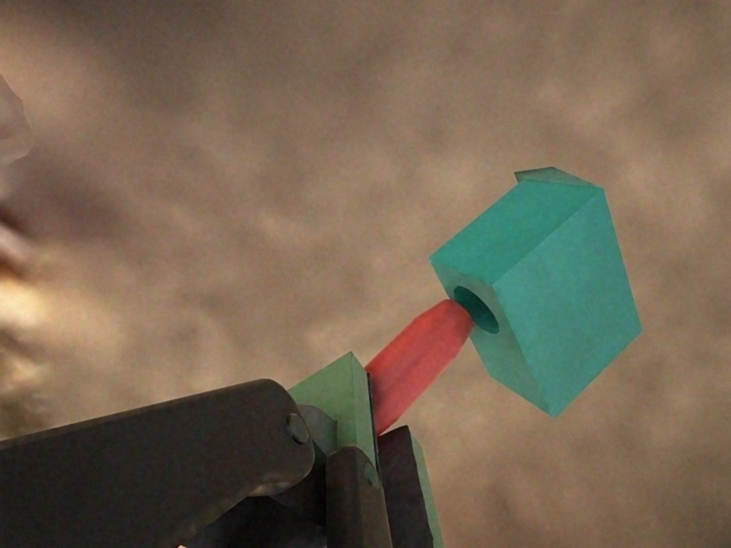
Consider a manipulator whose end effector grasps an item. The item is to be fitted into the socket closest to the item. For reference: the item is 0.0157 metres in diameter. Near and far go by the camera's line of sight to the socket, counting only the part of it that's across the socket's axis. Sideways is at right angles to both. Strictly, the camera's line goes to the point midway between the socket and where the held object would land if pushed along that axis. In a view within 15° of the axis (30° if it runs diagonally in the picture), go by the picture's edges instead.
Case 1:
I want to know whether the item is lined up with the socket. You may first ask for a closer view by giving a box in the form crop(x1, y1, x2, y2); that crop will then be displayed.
crop(360, 200, 580, 420)
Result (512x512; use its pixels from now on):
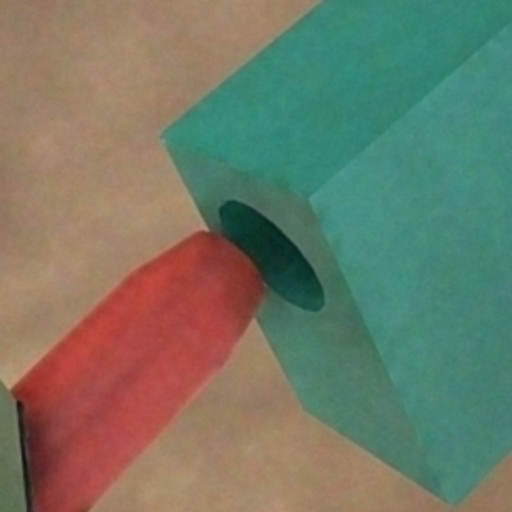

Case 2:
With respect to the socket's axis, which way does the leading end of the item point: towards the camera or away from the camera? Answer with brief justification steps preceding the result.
If it were straight, the item would be seen about 72° from end-on
It's seen about 64° from end-on
Its back end leans 72 - 64 = 8° towards the camera, so its leading end points away from the camera
=> Away

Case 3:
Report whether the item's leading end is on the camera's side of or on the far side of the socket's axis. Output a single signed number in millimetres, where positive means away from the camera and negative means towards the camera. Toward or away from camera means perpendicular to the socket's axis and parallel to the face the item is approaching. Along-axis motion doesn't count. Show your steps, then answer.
Leading end at (226,267), socket at (270,255)
Gap along the axis ≈ 2.3 mm
Pushed straight in, it lands at (240,255)
Its miss has a component of 21.8 px away from the camera
Scale that way ≈ 2.72 px/mm
Offset = 21.8 / 2.72 = 8.0 mm
=> 8.0

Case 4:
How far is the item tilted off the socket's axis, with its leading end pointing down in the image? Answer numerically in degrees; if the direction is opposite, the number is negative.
-4

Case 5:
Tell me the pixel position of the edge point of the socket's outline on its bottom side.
(320,310)

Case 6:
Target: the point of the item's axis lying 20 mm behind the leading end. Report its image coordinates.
(120,376)

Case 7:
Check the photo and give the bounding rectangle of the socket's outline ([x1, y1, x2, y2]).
[219, 200, 324, 311]

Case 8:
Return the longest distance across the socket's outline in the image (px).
146

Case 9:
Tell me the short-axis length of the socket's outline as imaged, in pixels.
49
